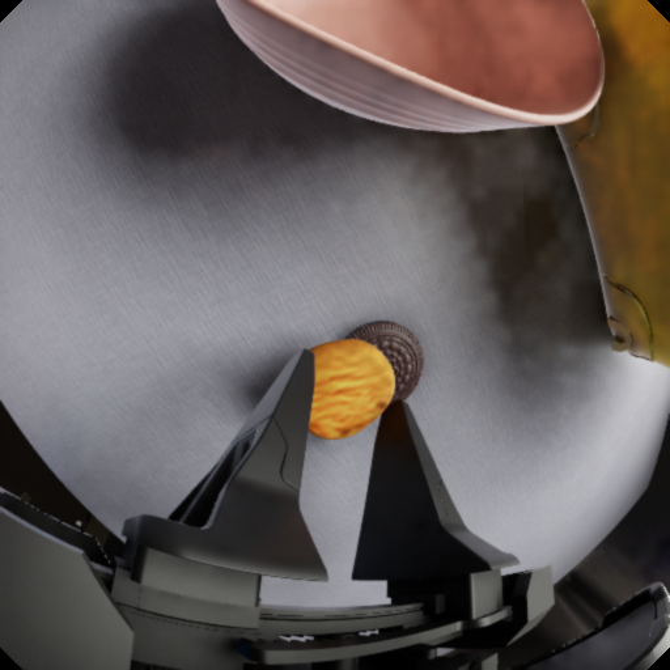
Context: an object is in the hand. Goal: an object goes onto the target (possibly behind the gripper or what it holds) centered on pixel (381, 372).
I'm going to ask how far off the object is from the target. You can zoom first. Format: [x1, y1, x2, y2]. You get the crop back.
[140, 240, 460, 560]
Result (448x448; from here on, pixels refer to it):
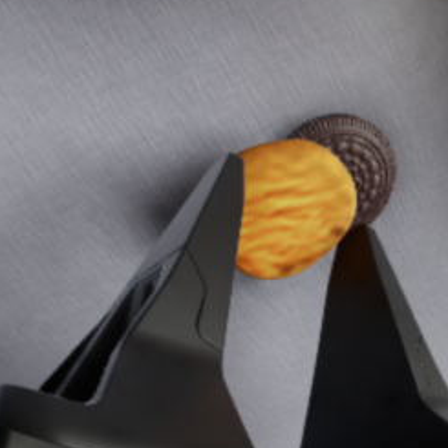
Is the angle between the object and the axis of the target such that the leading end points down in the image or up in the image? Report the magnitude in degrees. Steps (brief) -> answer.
Leading end at (277, 208)
10 mm back along its center line: (288, 227)
If it were straight, that would be at (286, 223)
The difference has a component of 4.2 px down in the image
At about 3.4 px/mm, that's 4.2 / 3.4 = 1.2 mm
Its tail end leans asin(1.2 / 10) = 7° that way, so its leading end points up in the image
So: 7° up
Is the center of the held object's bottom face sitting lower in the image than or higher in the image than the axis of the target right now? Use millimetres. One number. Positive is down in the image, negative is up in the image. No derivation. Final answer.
+1.1
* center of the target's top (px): (337, 185)
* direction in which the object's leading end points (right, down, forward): [-0.26, -0.36, 0.90]
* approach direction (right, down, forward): [-0.21, -0.24, 0.95]
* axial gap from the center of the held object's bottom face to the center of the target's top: 10.2 mm
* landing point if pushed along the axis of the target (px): (270, 194)
